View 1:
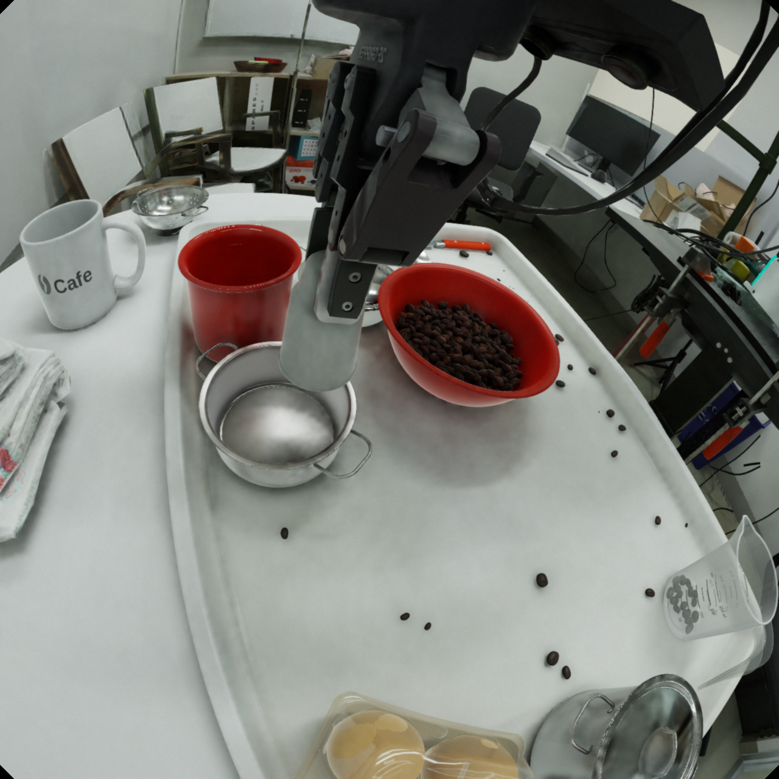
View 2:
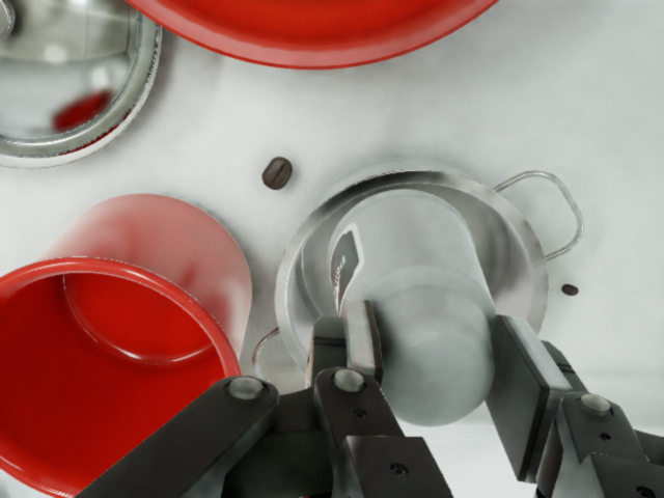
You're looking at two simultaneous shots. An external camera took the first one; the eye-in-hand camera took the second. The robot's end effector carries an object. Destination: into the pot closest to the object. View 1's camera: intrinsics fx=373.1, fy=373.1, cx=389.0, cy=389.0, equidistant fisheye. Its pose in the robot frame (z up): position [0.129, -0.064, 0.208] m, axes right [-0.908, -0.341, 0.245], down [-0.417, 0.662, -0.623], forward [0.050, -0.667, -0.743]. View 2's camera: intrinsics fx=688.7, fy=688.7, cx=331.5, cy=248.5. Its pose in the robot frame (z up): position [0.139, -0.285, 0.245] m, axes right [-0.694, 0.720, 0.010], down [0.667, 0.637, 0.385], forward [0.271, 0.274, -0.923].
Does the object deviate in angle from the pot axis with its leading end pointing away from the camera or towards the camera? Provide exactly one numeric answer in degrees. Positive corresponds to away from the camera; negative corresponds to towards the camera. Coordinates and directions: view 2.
0

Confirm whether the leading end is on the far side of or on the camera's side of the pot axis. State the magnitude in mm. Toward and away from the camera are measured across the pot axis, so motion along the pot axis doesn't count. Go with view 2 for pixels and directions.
Camera's side, 26 mm
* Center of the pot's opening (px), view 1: [277, 397]
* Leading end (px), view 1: [317, 361]
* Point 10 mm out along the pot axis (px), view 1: [277, 387]
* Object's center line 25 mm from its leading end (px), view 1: [322, 331]
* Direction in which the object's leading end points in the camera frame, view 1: [-0.25, 0.62, 0.74]
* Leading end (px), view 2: [400, 259]
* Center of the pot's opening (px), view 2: [411, 302]
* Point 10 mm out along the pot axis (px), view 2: [414, 315]
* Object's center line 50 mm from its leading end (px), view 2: [422, 336]
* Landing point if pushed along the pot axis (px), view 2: [394, 236]
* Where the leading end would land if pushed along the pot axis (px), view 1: [314, 382]
